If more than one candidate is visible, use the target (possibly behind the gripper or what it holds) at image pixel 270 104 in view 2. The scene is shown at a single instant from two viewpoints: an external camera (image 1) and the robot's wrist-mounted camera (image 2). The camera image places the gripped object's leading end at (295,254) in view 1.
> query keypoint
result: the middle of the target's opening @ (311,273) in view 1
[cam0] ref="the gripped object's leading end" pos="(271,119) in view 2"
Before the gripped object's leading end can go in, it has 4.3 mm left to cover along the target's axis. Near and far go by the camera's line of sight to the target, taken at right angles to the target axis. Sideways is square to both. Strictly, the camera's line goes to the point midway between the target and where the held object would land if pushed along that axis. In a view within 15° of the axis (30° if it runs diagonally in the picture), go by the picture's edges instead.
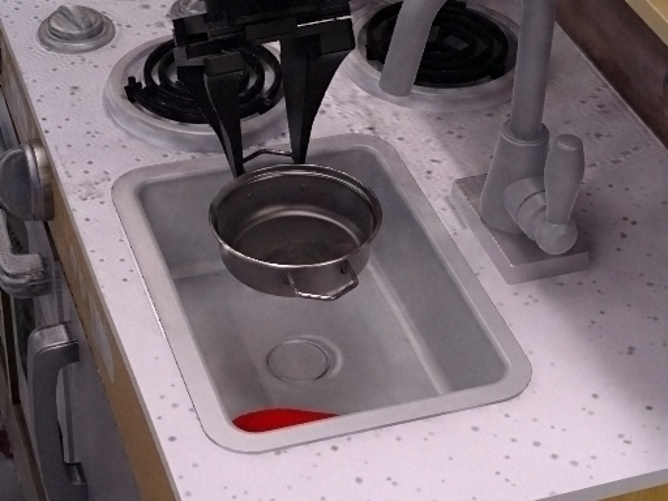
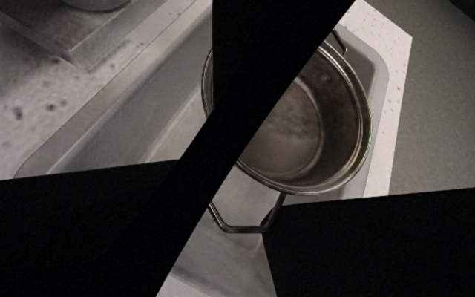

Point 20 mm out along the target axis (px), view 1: (312,246)
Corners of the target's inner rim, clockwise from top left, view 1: (130,181), (371,141), (518,377), (236,438)
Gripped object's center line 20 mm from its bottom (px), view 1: (295,227)
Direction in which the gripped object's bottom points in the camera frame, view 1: [-0.01, 0.79, 0.62]
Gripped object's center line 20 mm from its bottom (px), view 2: (287,106)
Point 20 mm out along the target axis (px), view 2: (284,88)
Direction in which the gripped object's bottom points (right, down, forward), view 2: [-0.27, 0.24, 0.93]
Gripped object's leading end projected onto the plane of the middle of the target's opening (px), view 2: (269,122)
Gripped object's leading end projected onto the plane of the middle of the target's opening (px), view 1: (295,260)

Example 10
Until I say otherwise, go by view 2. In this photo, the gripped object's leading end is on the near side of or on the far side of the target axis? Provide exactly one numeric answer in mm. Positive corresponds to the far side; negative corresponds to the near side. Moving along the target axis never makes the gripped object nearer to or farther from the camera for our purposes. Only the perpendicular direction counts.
-12.4

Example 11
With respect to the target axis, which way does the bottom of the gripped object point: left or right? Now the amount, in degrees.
1° left

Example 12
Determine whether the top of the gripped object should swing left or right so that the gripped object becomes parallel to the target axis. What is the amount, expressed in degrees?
1° left
